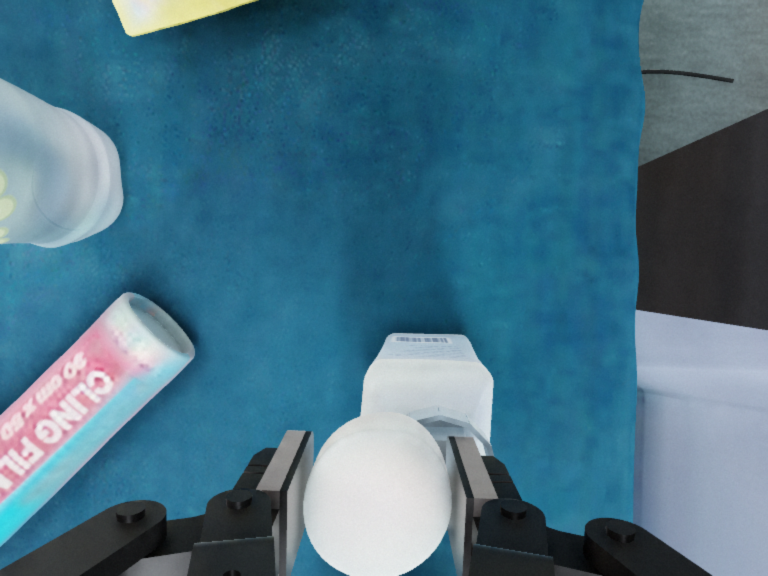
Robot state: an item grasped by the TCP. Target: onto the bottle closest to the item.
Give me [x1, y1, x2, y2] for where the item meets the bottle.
[170, 126, 620, 576]
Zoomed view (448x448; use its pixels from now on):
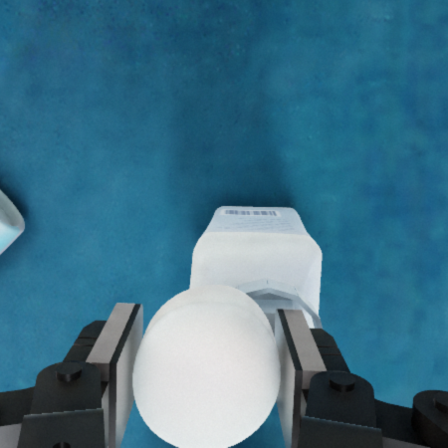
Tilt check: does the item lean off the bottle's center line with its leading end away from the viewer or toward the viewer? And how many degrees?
away, 1°
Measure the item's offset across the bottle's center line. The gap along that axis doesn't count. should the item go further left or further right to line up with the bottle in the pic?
further right
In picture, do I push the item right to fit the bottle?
Yes
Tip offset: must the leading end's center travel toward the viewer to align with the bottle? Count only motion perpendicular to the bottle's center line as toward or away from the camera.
no
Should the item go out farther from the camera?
Yes
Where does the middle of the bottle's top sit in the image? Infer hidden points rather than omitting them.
(266, 347)
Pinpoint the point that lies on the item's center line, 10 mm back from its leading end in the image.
(207, 367)
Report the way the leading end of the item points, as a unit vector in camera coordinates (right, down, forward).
[0.02, -0.01, 1.00]
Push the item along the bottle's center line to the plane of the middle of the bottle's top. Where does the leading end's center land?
(209, 344)
